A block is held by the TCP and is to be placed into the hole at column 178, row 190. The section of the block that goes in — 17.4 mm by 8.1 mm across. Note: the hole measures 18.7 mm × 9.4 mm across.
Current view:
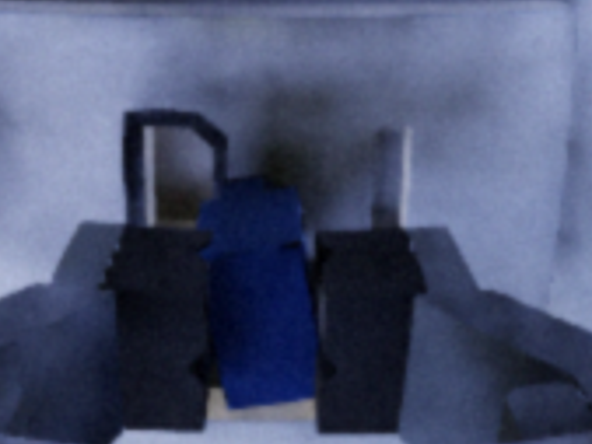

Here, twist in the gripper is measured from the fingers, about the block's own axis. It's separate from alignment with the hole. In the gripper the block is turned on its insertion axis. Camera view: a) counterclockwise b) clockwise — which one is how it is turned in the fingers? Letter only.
a

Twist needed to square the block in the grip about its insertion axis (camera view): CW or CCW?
CW

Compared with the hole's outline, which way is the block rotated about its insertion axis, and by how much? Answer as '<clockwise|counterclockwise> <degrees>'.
counterclockwise 10.5

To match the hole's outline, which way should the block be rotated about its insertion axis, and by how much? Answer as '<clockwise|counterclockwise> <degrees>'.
clockwise 10.5

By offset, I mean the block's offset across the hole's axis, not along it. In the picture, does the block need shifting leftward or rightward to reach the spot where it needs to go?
It needs shifting leftward.

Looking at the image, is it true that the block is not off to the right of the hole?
No

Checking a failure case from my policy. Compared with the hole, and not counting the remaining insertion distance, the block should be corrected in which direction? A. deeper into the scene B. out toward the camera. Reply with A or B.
B
